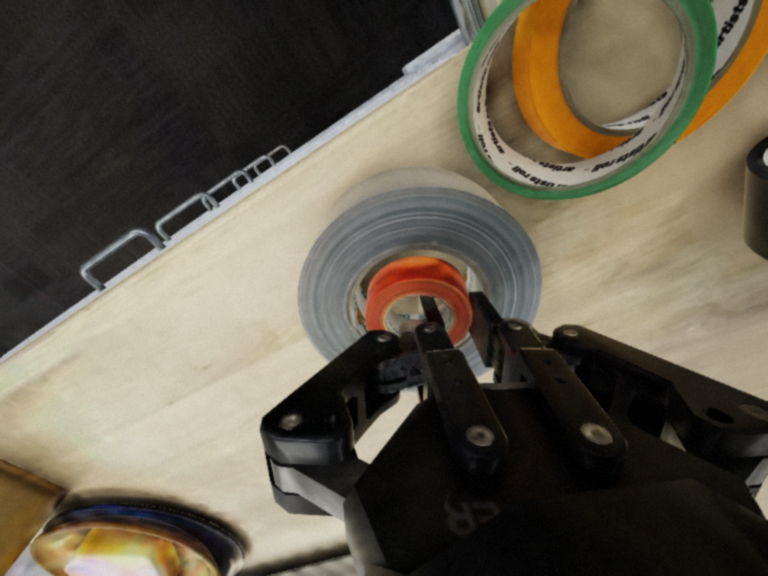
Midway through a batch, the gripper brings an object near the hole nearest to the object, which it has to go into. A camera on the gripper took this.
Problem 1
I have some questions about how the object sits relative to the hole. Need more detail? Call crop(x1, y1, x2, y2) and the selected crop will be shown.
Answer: crop(250, 160, 520, 430)
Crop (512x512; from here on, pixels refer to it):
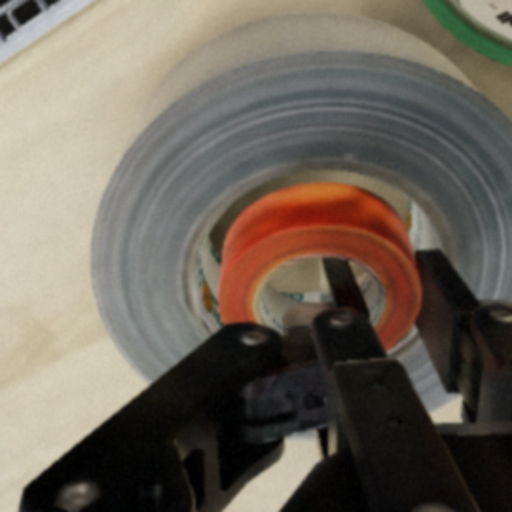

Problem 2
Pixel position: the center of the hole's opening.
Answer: [318, 283]

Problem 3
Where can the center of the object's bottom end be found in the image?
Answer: [316, 260]

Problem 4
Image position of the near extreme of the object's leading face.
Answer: [303, 181]

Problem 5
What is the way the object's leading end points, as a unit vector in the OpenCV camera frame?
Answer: [0.00, -0.61, 0.79]

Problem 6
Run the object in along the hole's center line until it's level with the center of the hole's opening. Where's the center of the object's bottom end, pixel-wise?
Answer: [314, 252]

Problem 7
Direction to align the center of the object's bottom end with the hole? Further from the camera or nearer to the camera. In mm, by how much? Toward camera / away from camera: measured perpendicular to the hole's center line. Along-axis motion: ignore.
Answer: further, 11.4 mm

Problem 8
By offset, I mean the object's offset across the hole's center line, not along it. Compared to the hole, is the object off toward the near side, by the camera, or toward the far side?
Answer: Toward the near side, 11.4 mm.

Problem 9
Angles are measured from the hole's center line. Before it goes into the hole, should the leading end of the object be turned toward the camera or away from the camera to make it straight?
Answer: away

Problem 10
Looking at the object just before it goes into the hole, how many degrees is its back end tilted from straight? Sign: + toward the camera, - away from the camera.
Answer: -5.5°
